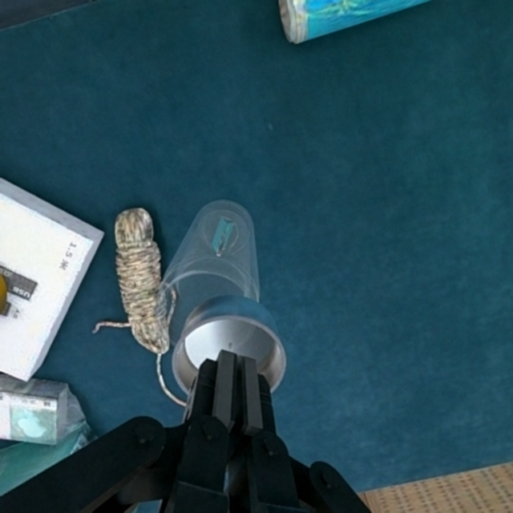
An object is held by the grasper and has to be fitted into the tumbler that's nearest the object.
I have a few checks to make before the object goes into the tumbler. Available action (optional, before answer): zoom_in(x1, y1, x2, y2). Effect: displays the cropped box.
zoom_in(120, 190, 350, 420)
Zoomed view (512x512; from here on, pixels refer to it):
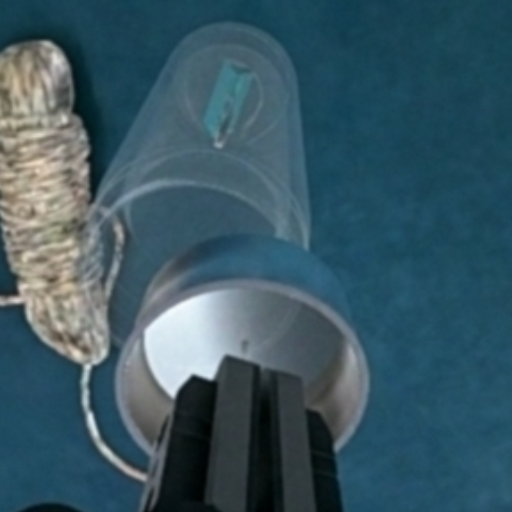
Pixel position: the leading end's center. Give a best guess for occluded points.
x=245, y=326
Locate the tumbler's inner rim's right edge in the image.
x=292, y=291
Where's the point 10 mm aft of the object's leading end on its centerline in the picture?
x=244, y=354
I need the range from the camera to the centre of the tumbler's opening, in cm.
20.5 cm
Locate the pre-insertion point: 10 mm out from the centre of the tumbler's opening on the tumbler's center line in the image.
x=187, y=299
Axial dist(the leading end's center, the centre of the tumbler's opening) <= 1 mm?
No
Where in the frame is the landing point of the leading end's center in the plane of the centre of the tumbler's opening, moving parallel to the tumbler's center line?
x=250, y=257
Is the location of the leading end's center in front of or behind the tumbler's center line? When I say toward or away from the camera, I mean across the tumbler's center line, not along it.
In front
